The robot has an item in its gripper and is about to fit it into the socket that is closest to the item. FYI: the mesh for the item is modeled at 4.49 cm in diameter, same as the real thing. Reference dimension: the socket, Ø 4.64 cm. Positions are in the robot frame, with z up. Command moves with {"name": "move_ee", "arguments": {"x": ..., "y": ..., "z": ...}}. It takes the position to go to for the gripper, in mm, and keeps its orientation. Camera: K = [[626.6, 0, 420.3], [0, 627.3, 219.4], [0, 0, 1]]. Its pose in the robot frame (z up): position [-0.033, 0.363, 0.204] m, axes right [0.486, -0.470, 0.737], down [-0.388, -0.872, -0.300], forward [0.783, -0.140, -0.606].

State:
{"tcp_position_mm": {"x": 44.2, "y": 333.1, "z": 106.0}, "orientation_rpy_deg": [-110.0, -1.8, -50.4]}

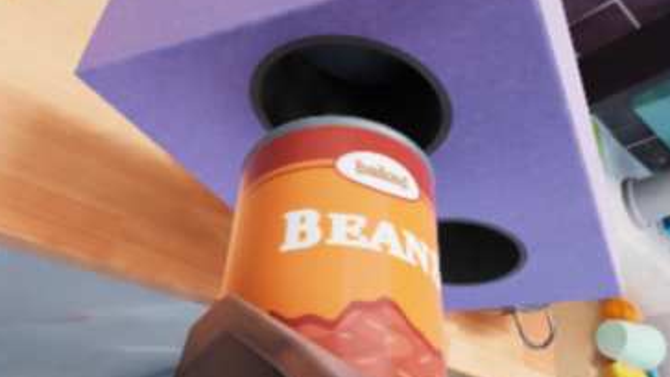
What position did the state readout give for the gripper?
{"x": 44.2, "y": 333.1, "z": 106.0}

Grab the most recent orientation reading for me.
[-110.0, -1.8, -50.4]

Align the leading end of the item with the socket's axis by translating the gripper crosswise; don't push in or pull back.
{"name": "move_ee", "arguments": {"x": 44.3, "y": 333.0, "z": 105.7}}
